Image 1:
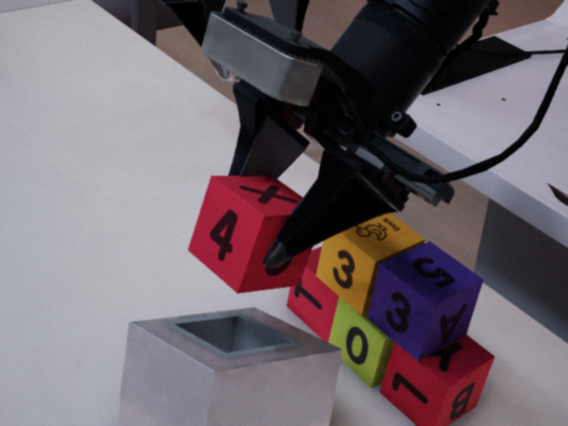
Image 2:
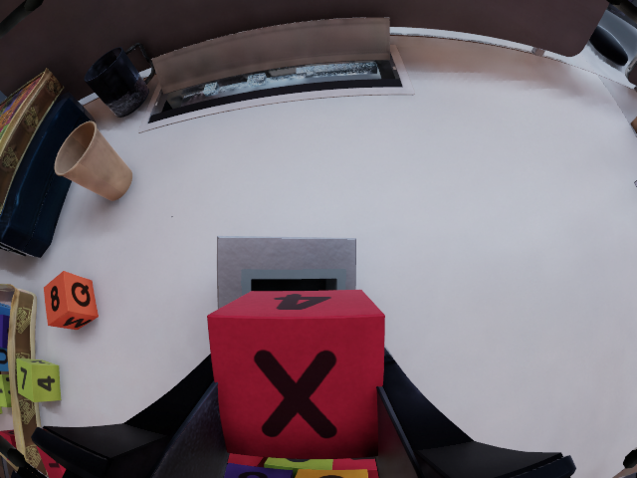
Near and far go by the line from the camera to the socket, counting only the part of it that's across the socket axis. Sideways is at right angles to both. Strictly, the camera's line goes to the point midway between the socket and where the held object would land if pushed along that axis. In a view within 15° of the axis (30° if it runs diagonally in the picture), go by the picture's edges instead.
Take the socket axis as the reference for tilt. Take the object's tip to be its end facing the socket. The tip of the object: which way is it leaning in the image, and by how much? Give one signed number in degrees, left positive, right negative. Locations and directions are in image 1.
10°
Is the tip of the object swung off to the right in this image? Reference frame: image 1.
No.
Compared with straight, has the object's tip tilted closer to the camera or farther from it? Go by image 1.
Farther from the camera.
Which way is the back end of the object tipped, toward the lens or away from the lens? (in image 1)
Toward the lens
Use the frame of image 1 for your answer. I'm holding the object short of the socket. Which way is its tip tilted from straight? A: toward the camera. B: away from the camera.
B
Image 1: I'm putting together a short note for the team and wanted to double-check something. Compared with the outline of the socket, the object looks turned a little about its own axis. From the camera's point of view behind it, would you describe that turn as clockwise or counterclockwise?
Counterclockwise
